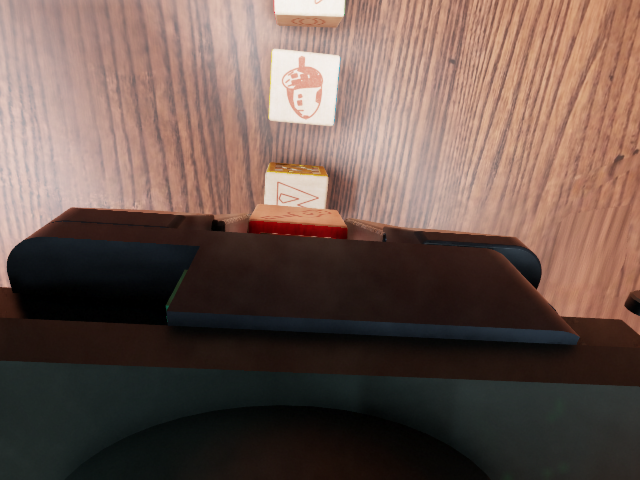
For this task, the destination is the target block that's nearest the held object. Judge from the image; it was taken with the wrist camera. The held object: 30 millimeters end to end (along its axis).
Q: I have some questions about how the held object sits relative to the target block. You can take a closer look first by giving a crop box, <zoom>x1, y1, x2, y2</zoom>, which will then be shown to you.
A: <zoom>210, 120, 400, 310</zoom>
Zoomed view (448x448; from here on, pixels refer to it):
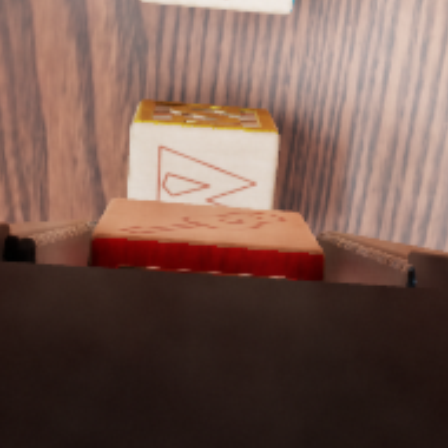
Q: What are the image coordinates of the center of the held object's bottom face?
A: (199, 296)
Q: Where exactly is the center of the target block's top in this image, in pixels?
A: (201, 199)
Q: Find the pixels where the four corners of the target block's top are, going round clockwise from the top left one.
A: (130, 120), (281, 131), (267, 273), (123, 264)
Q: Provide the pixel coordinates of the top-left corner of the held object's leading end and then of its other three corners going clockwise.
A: (109, 195), (303, 211), (284, 392), (99, 380)
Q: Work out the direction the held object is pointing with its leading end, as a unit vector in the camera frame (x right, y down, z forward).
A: [-0.06, -0.24, 0.97]
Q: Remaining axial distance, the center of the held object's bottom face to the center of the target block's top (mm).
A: Hard to tell from nearly end-on: probably 43 to 63 mm. A look from the side would help.
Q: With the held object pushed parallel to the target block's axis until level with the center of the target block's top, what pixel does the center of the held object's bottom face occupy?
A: (199, 216)
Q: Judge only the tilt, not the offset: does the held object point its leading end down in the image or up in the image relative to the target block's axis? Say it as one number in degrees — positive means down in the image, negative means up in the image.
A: +5
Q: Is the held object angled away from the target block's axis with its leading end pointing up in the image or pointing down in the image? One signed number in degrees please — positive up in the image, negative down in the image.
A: -5
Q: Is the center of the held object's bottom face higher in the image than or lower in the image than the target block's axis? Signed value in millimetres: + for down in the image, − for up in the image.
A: +3.7
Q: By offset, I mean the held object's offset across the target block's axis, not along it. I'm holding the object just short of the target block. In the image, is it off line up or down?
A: down
